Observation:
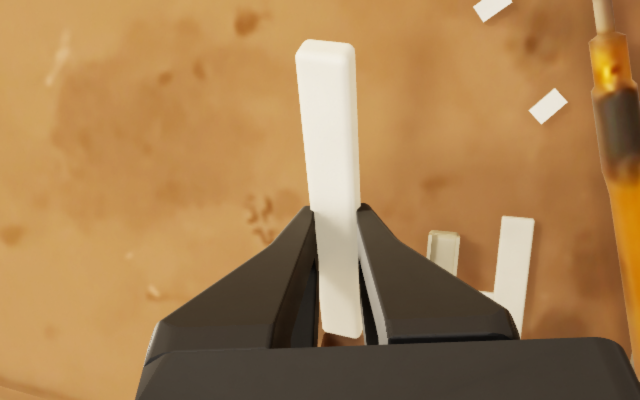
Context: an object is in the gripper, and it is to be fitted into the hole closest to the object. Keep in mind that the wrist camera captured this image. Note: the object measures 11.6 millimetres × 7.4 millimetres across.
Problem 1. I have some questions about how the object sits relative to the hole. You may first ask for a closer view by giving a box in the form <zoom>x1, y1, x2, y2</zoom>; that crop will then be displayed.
<zoom>220, 200, 420, 400</zoom>
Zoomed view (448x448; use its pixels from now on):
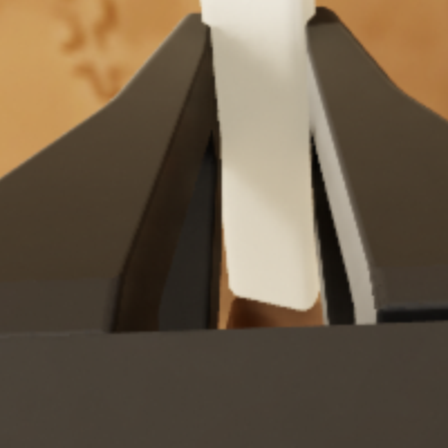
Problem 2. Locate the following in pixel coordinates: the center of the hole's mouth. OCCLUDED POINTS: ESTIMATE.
(276, 326)
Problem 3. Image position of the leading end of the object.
(277, 286)
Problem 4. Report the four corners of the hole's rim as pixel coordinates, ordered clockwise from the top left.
(234, 291), (331, 304), (321, 361), (221, 347)
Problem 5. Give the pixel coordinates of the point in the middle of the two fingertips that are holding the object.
(261, 54)
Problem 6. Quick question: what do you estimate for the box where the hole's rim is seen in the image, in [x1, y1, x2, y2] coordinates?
[221, 291, 331, 361]
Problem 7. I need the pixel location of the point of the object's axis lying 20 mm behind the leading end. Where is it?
(270, 183)
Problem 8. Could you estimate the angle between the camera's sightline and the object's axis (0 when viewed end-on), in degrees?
38
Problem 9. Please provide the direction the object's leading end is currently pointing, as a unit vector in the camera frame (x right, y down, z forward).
[0.07, 0.75, 0.66]
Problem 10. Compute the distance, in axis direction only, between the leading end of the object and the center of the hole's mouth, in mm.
13.2
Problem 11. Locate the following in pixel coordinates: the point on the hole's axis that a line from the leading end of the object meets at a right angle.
(274, 266)
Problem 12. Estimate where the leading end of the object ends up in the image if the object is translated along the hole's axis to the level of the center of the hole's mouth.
(279, 346)
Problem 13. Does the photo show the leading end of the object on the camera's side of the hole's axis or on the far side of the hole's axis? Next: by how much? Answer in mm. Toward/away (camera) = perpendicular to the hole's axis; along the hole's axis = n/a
3.4 mm to the camera's side
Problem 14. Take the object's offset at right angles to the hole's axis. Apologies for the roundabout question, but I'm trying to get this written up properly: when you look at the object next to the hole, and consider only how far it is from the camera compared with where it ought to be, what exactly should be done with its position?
Move it farther from the camera
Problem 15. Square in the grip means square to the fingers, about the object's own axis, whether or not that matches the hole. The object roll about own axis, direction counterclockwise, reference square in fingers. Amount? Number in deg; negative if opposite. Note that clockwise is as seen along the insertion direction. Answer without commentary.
-18
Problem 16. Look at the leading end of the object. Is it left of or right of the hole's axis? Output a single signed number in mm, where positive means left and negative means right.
-0.2
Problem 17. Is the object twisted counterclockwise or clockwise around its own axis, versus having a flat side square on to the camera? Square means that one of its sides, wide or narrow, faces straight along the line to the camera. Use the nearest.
clockwise
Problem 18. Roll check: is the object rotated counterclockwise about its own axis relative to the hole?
no
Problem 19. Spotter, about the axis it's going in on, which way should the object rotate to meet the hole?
Counterclockwise
